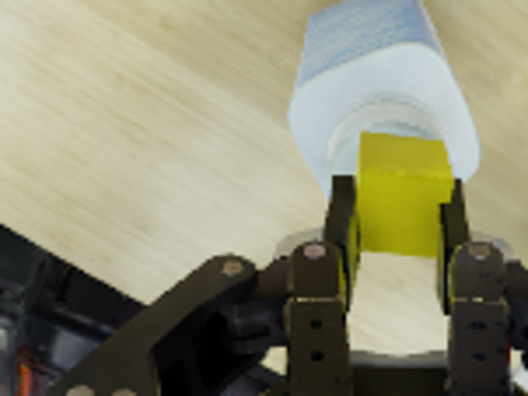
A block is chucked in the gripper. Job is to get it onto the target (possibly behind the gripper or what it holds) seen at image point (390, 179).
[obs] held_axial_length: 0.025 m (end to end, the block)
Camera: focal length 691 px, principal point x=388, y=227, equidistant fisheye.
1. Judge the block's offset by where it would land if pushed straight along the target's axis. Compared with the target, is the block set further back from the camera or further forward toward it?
Further forward

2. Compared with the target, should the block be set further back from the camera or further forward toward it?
Further back

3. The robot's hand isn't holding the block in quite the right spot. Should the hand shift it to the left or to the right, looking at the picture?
It should shift it to the left.

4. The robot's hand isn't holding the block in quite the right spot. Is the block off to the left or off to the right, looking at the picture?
It's off to the right.

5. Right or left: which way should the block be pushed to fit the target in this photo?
It should be pushed to the left.

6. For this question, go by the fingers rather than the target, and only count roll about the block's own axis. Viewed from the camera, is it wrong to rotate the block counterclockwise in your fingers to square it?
No

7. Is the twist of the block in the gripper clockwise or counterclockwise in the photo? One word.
clockwise

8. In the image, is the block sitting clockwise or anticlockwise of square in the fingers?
clockwise
